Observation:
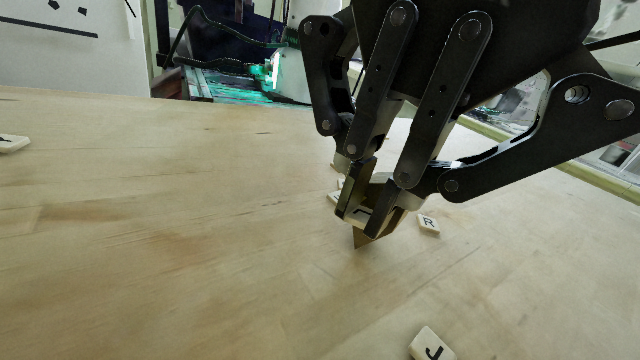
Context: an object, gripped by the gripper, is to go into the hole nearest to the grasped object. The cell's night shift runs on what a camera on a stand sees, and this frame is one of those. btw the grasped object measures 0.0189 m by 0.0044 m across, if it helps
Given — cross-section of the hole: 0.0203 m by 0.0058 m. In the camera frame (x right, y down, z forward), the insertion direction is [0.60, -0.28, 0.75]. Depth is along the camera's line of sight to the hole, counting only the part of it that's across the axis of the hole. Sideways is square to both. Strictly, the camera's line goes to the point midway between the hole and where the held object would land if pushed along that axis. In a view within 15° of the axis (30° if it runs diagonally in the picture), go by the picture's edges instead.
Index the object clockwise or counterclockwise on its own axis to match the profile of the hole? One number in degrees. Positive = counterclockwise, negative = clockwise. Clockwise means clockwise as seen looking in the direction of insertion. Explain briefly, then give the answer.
Across its leading end, its midline runs from (356, 206) to (382, 216)
Matched to the hole, that would run from (357, 203) to (381, 219)
So it's rolled about 14° counterclockwise
Answer: -14
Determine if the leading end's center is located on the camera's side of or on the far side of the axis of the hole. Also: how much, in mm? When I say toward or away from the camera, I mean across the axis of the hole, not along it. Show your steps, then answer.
Leading end at (369, 210), hole at (375, 207)
Gap along the axis ≈ 1.5 mm
Pushed straight in, it lands at (370, 210)
Its miss has a component of 5.5 px away from the camera
Scale that way ≈ 1.27 px/mm
Offset = 5.5 / 1.27 = 4.3 mm
Answer: 4.3 mm to the far side
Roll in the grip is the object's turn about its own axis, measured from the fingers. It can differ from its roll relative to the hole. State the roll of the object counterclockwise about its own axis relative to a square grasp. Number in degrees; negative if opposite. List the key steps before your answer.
Across its leading end, its midline runs from (356, 206) to (382, 216)
Square in the fingers, that would run from (357, 203) to (381, 218)
So it's rolled about 14° counterclockwise
Answer: 14
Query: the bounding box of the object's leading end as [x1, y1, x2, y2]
[356, 203, 383, 218]
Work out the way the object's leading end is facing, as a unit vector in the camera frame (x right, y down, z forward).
[0.60, -0.28, 0.75]
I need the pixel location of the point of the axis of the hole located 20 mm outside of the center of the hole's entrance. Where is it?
(360, 220)
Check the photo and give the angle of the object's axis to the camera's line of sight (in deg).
36
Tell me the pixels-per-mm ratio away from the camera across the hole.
1.3
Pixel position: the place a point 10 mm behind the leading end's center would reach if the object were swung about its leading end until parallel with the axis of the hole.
(361, 217)
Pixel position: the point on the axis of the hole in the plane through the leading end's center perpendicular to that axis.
(374, 208)
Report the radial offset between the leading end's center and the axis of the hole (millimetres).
4.4
